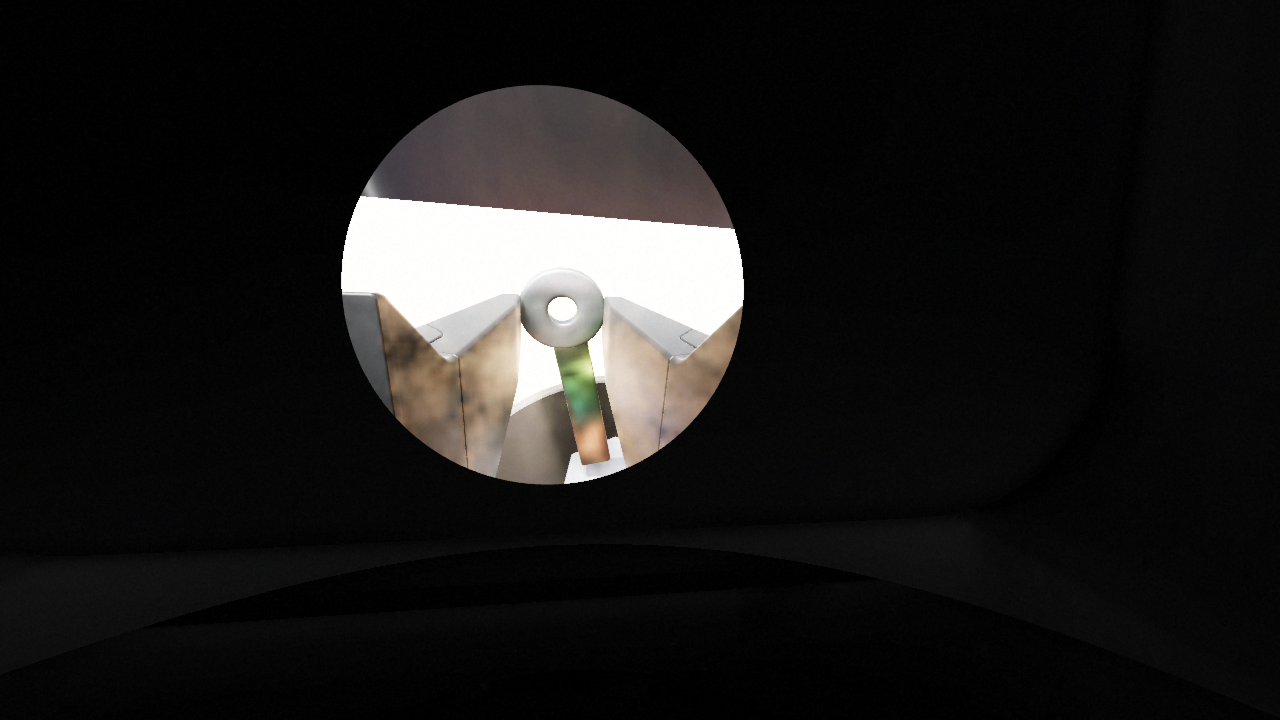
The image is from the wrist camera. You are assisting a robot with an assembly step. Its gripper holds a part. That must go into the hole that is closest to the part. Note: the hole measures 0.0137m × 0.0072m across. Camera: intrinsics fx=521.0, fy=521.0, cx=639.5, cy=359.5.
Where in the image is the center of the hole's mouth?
[611, 466]

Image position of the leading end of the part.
[596, 462]

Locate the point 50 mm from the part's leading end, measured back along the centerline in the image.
[558, 292]

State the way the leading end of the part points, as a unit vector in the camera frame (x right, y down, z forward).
[0.13, 0.86, 0.49]

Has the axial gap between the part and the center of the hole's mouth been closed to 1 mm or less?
yes

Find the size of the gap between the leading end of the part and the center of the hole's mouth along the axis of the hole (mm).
0.5 mm

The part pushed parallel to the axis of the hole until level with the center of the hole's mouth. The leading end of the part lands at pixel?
[596, 464]

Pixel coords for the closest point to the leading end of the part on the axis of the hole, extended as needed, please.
[610, 465]

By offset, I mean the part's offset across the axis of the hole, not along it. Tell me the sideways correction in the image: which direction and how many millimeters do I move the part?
Right, 3.7 mm

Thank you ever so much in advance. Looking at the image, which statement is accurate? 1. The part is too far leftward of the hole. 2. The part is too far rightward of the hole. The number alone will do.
1

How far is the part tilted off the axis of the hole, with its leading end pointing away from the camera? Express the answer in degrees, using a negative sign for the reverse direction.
3

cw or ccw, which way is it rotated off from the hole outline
ccw

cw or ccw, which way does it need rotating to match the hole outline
cw

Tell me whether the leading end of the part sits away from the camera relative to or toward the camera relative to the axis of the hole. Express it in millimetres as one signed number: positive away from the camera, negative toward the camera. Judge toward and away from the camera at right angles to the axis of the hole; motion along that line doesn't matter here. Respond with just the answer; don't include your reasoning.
2.4
